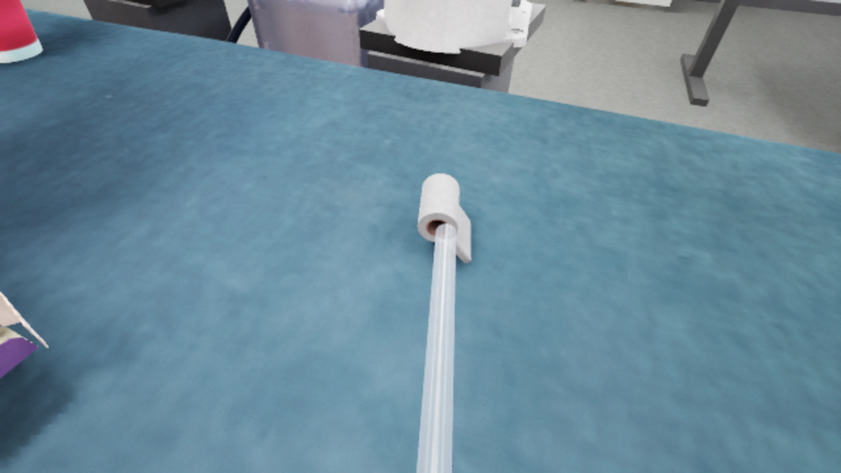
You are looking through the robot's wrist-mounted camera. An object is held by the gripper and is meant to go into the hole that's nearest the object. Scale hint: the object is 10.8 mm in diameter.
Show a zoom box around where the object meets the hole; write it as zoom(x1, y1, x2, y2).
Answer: zoom(400, 160, 540, 300)
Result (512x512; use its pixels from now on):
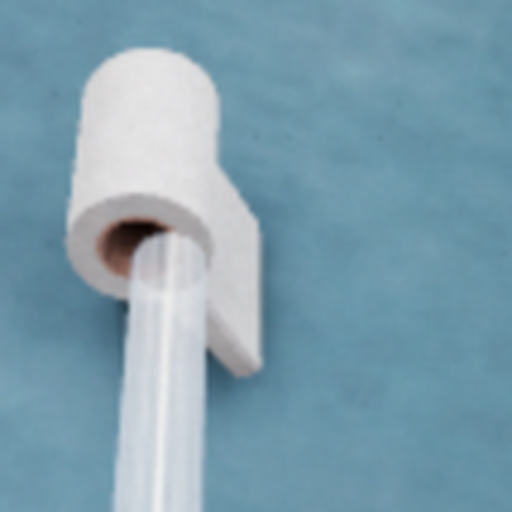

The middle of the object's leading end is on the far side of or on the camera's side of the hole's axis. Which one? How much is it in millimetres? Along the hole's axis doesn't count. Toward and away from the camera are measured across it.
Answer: 0.4 mm to the far side

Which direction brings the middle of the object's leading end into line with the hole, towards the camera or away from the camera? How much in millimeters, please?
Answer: 0.4 mm towards

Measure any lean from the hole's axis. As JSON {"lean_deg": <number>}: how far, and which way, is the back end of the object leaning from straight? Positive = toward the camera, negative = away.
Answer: {"lean_deg": 5.7}

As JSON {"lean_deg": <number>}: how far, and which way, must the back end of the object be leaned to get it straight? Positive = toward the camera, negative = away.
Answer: {"lean_deg": -5.7}

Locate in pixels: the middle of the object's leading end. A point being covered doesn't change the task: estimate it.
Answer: (169, 263)

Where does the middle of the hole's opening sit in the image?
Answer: (139, 249)

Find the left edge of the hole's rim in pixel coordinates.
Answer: (101, 246)

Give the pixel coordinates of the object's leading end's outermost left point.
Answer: (132, 261)

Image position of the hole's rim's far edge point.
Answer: (138, 277)

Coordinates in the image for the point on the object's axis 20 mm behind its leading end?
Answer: (165, 352)

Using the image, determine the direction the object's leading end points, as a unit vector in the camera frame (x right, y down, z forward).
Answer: [0.08, -0.62, 0.78]

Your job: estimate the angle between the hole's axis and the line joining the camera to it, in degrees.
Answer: 42.8

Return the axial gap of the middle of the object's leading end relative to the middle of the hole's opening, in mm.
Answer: 2.3

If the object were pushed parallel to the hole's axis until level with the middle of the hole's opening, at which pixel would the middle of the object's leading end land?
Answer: (170, 253)
